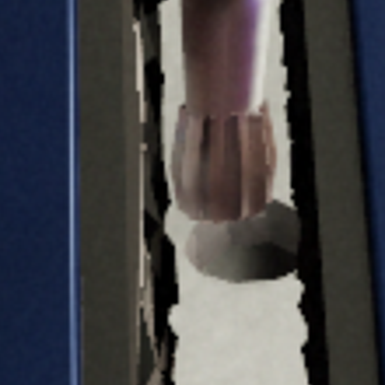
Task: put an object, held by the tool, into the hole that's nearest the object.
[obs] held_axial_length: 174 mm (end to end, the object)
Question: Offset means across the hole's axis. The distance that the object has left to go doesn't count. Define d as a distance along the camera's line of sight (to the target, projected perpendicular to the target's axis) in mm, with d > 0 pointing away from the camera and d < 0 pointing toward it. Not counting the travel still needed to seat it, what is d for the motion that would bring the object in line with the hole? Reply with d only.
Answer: 1.8
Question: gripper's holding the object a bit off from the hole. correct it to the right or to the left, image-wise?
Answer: to the right
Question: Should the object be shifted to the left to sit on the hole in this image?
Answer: No
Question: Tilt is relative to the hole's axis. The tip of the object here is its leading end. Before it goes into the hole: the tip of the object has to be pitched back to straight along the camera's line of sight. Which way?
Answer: Away from the lens
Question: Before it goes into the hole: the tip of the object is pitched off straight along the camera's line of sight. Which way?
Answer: Toward the lens
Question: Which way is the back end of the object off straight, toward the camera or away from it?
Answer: Away from the camera, by 10°.
